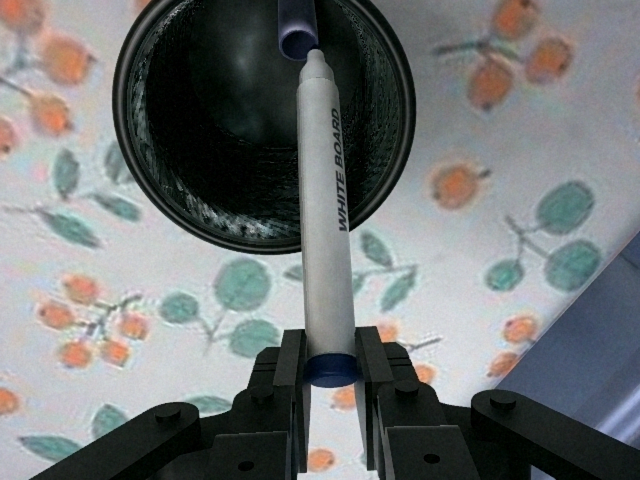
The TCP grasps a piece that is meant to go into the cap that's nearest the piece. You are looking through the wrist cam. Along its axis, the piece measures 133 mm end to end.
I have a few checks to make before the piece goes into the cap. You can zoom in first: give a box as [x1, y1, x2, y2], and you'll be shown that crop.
[250, 0, 360, 110]
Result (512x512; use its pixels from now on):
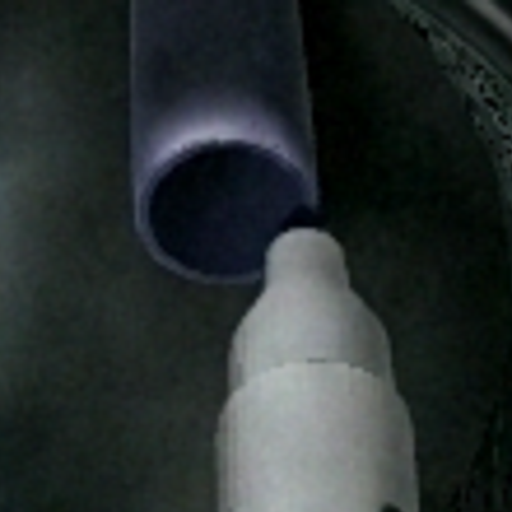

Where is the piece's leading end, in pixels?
[302, 211]

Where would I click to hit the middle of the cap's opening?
[227, 214]

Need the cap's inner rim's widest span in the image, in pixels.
157

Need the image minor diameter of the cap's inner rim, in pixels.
126

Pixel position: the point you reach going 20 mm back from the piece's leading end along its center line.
[311, 380]

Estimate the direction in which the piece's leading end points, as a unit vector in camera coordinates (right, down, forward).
[-0.04, -0.86, 0.51]

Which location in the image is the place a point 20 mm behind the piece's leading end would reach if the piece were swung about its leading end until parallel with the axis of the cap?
[316, 384]

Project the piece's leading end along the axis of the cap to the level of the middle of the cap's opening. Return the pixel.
[299, 180]

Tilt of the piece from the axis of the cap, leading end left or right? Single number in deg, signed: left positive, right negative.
-1

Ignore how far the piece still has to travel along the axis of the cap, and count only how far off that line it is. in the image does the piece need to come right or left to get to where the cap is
left

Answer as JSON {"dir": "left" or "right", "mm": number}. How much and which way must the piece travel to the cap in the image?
{"dir": "left", "mm": 6.4}

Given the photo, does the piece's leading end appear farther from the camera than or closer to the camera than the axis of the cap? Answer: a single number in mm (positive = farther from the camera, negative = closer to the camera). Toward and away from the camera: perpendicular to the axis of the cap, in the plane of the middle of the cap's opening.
-2.9

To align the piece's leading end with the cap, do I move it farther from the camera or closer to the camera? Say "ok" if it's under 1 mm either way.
farther
